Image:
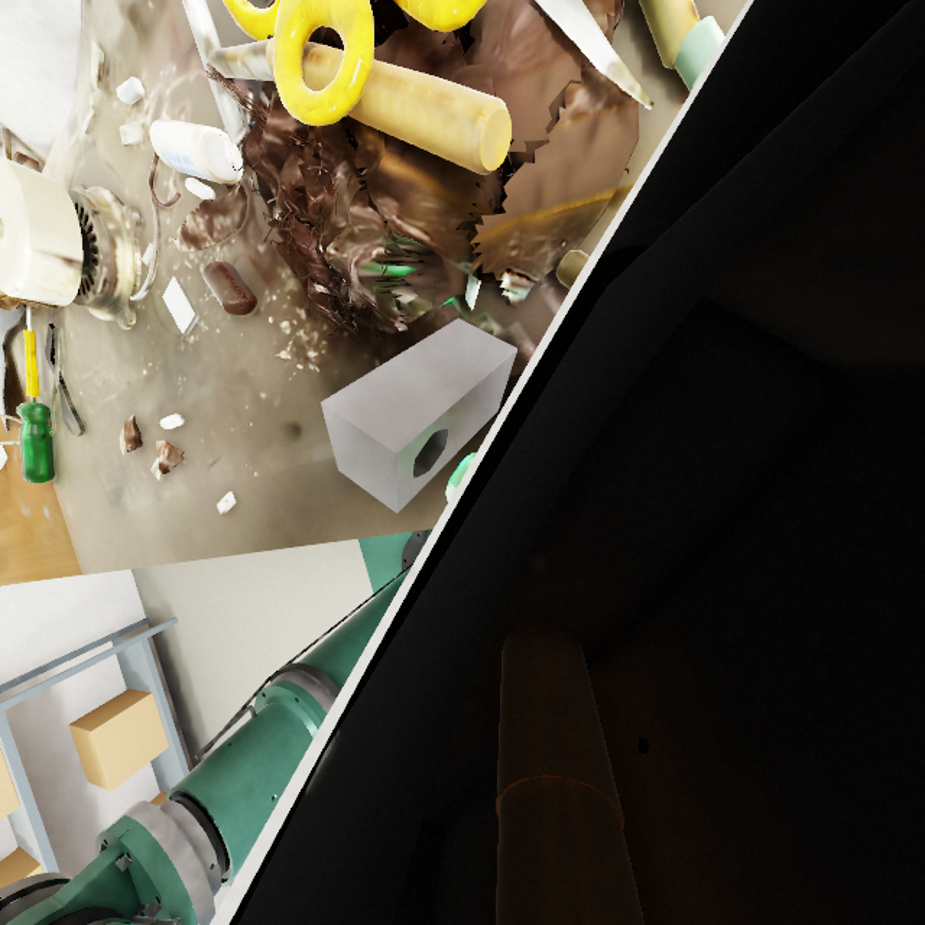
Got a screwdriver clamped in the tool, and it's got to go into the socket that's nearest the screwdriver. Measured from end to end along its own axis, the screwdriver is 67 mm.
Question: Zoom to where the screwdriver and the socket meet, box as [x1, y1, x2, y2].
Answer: [350, 400, 500, 550]
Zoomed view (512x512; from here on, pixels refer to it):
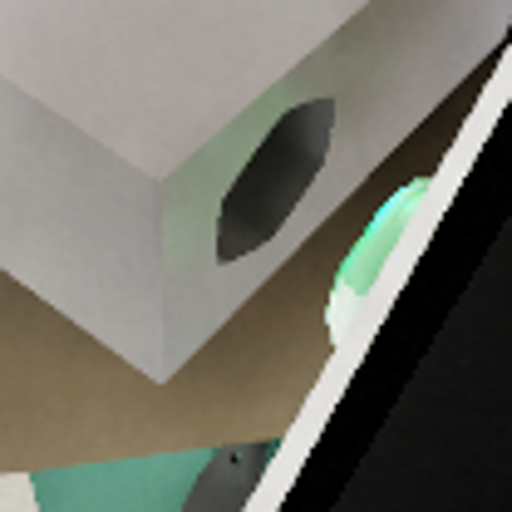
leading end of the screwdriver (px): (369, 243)
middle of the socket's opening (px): (277, 180)
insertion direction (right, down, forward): [-0.81, -0.52, 0.25]
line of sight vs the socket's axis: 70°
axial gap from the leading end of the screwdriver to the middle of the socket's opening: 14 mm
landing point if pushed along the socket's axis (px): (277, 183)
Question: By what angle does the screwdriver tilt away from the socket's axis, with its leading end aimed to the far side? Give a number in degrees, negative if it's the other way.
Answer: -2
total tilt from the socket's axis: 2°
